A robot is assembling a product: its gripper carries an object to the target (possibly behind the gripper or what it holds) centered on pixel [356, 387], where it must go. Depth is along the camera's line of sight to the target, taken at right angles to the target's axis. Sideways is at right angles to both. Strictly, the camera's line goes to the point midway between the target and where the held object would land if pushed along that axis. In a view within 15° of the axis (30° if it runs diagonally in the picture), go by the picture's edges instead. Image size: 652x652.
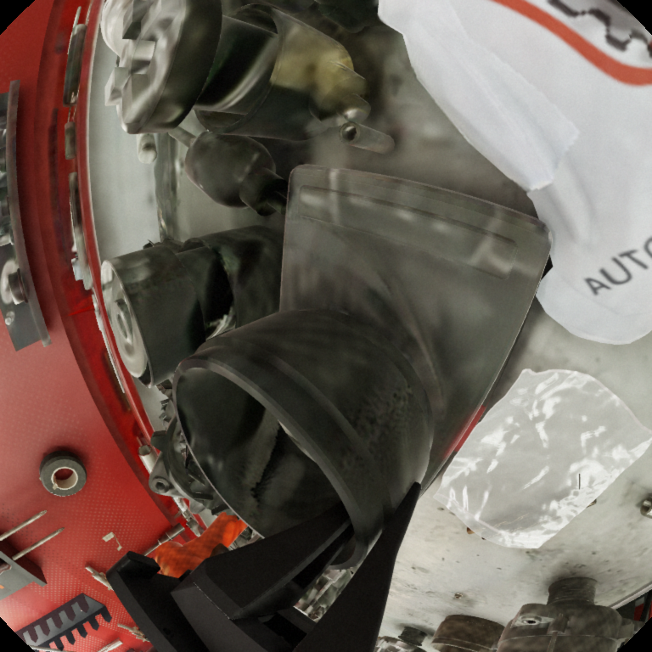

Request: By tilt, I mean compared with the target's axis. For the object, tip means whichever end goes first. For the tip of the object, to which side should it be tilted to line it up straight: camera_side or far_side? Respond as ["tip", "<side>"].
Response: ["tip", "camera_side"]
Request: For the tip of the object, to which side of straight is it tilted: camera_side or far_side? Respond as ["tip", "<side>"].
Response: ["tip", "far_side"]
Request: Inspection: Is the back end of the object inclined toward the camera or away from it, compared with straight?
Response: The back end is inclined 3° toward the camera.
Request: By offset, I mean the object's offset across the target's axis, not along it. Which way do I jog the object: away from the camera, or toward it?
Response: toward
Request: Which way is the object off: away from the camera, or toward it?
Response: away
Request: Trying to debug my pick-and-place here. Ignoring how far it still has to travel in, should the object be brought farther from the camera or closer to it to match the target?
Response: Closer
